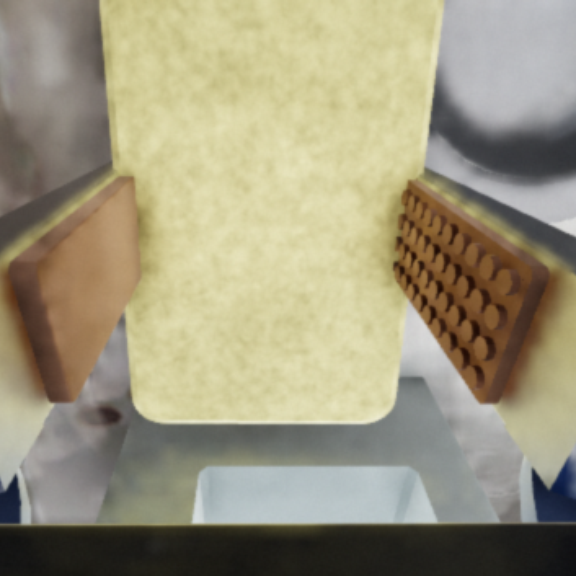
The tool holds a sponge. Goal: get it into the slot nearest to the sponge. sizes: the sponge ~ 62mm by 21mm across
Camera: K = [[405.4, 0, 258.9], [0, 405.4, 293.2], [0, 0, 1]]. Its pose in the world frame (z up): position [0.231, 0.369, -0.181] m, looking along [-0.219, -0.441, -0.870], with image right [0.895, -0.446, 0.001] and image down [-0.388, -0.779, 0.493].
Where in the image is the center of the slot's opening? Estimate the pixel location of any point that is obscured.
(312, 502)
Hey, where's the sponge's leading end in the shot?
(263, 404)
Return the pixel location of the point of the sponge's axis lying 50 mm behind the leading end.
(267, 207)
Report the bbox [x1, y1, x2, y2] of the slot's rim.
[188, 466, 447, 547]
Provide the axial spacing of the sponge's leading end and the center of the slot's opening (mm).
27.1 mm
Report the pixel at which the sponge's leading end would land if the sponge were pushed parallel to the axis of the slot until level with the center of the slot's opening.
(262, 472)
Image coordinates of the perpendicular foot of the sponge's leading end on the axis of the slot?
(320, 433)
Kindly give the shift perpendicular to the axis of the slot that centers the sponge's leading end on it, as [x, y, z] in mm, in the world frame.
[12.2, -6.2, 9.5]
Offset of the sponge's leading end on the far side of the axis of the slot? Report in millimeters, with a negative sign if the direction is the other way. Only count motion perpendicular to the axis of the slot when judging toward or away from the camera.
7.8
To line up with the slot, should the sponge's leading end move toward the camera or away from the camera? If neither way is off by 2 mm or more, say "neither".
toward
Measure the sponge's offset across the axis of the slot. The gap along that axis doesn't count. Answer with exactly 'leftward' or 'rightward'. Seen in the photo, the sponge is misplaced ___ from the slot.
leftward
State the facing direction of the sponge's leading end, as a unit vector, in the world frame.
[-0.45, -0.86, 0.23]
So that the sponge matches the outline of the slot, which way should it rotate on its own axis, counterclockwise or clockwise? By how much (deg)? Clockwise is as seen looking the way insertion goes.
clockwise, 1 degree
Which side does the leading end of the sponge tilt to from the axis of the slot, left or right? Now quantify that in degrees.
right, 1 degree
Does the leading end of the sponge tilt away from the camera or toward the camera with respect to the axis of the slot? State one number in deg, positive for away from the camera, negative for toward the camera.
-13
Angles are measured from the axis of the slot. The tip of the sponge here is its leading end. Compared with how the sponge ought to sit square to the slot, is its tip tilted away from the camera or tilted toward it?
Toward it
